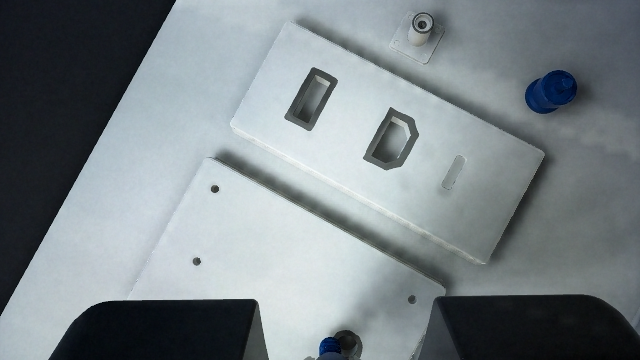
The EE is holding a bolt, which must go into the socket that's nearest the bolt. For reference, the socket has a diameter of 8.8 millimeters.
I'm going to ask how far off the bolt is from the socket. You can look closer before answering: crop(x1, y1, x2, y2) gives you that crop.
crop(290, 260, 390, 360)
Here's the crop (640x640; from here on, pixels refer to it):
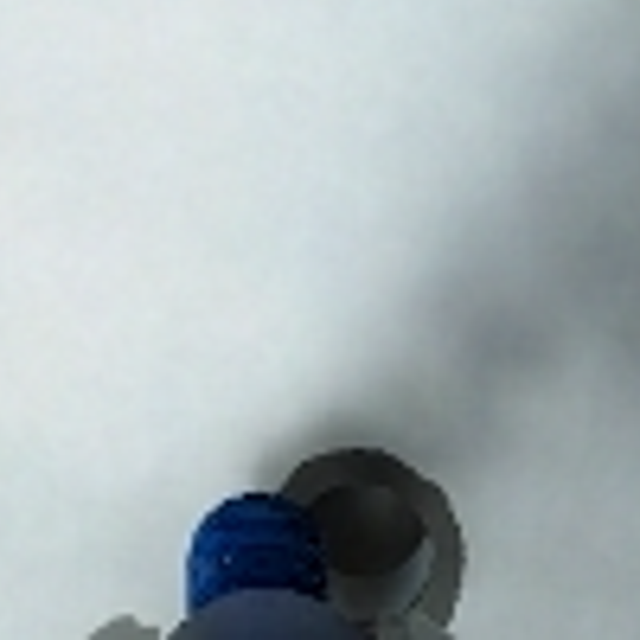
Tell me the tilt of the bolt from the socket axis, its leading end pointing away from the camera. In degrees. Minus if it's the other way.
-4
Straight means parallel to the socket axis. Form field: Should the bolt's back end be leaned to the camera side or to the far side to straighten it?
The back end should be leaned 4° to the camera side.
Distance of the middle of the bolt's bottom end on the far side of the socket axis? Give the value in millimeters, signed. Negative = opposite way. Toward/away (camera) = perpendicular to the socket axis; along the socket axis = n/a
-0.6
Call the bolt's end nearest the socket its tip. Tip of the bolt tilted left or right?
Left
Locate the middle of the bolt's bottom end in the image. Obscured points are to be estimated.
x=257, y=556
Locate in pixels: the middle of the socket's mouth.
x=360, y=556
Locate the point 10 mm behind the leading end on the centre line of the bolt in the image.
x=261, y=625
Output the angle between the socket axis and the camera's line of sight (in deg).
17°
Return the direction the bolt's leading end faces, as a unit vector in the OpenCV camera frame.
[0.00, -0.03, 1.00]
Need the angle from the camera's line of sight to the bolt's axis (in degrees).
22°
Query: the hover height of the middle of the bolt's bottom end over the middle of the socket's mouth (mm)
4.2 mm
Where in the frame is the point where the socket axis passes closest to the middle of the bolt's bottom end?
x=359, y=578
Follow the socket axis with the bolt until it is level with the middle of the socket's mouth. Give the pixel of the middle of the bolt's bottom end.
x=260, y=535
